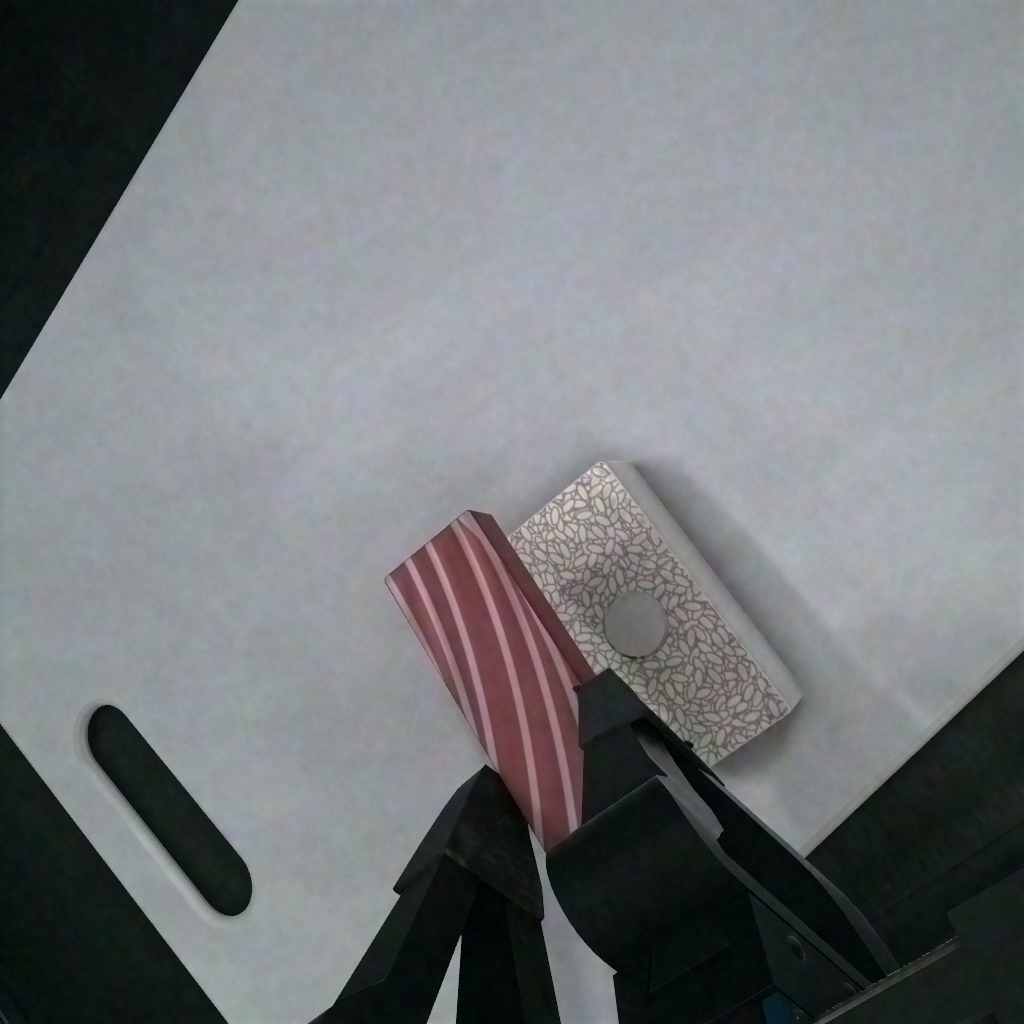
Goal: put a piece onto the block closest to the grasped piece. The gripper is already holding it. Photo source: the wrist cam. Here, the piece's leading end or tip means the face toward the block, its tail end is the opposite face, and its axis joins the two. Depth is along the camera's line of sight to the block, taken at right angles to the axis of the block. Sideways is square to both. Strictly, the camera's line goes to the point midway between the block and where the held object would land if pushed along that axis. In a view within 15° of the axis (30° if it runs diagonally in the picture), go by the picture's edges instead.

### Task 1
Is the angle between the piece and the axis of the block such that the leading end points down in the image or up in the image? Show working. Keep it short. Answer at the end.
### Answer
Leading end at (542, 697)
10 mm back along its center line: (520, 700)
If it were straight, that would be at (523, 707)
The difference has a component of 8.1 px up in the image
At about 5.33 px/mm, that's 8.1 / 5.33 = 1.5 mm
Its tail end leans asin(1.5 / 10) = 9° that way, so its leading end points down in the image
So: down
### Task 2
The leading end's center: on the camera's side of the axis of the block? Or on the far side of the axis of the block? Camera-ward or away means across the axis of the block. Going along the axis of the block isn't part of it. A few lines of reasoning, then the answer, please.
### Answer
Leading end at (542, 697), block at (633, 625)
Gap along the axis ≈ 39.1 mm
Pushed straight on, it lands at (605, 664)
Its miss has a component of 42.6 px away from the camera
Scale that way ≈ 4.07 px/mm
Offset = 42.6 / 4.07 = 10.5 mm
So: far side
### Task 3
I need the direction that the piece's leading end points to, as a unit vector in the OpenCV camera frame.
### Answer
[0.45, 0.10, 0.89]
